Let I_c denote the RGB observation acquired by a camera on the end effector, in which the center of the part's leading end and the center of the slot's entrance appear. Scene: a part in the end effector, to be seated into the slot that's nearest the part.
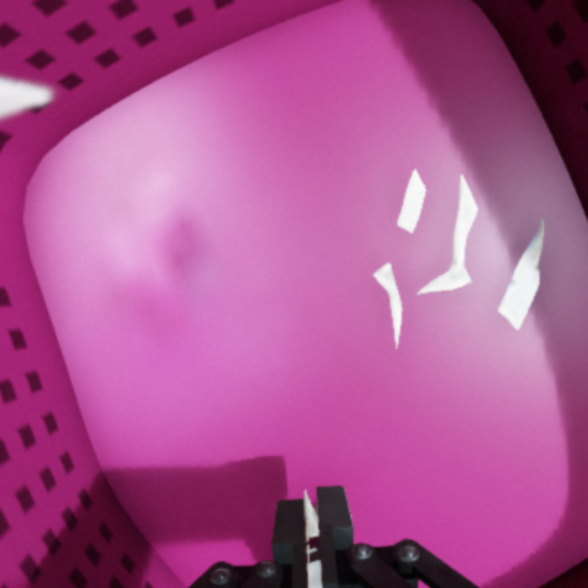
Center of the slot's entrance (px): (309, 551)
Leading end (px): (313, 536)
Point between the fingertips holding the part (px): (311, 506)
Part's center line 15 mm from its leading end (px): (305, 492)
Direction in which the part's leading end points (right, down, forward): [0.17, 0.93, 0.32]
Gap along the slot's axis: 5.1 mm
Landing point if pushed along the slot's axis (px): (320, 550)
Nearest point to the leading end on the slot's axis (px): (302, 537)

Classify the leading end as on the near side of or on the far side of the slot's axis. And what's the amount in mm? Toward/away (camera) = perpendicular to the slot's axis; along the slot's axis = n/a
Near side, 2.1 mm

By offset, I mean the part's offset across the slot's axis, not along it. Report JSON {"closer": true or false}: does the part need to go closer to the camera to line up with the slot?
{"closer": false}

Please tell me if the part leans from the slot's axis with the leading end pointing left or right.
Left

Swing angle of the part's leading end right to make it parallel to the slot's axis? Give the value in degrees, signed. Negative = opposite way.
13

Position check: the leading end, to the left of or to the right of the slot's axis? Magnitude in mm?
Right, 2.7 mm

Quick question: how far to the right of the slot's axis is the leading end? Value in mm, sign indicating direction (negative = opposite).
2.7

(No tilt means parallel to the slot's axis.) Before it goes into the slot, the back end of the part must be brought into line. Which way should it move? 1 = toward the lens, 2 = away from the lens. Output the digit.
2

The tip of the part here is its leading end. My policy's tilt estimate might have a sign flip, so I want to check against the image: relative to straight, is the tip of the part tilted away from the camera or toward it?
The tip is tilted away from the camera.
